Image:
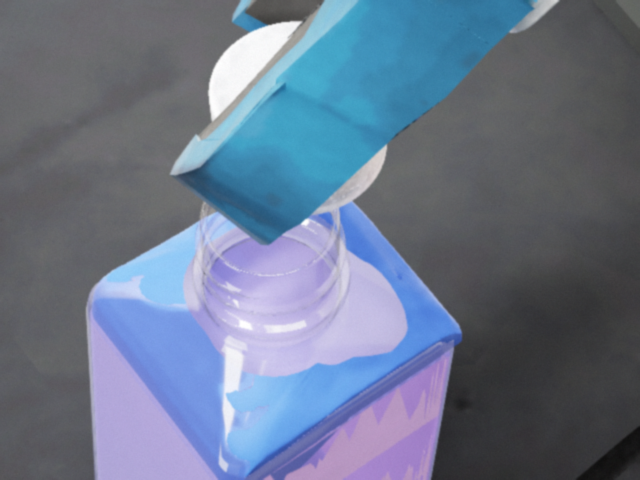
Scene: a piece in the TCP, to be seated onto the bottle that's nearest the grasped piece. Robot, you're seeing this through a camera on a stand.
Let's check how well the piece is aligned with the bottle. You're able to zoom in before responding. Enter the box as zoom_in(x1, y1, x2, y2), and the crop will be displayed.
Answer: zoom_in(170, 0, 510, 340)
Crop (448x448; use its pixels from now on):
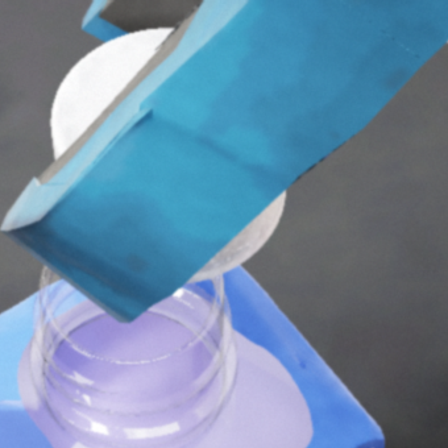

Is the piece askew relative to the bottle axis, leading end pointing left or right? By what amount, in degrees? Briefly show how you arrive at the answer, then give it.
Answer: Leading end at x=172, y=193
10 mm back along its center line: x=168, y=159
If it were straight, that would be at x=174, y=160
The difference has a component of 6.9 px left
At about 5.66 px/mm, that's 6.9 / 5.66 = 1.2 mm
Its upper end leans asin(1.2 / 10) = 7° that way, so its leading end points right
Answer: right, 7°

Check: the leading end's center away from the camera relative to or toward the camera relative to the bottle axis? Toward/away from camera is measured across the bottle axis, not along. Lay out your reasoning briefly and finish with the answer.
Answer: Leading end at x=172, y=193, bottle at x=131, y=284
Gap along the axis ≈ 8.8 mm
Pushed straight on, it lands at x=170, y=222
Its miss has a component of 65.0 px away from the camera
Scale that way ≈ 4.54 px/mm
Offset = 65.0 / 4.54 = 14.3 mm
Answer: away

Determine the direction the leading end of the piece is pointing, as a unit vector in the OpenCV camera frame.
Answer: [0.07, 0.57, 0.82]

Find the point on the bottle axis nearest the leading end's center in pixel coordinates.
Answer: x=133, y=256
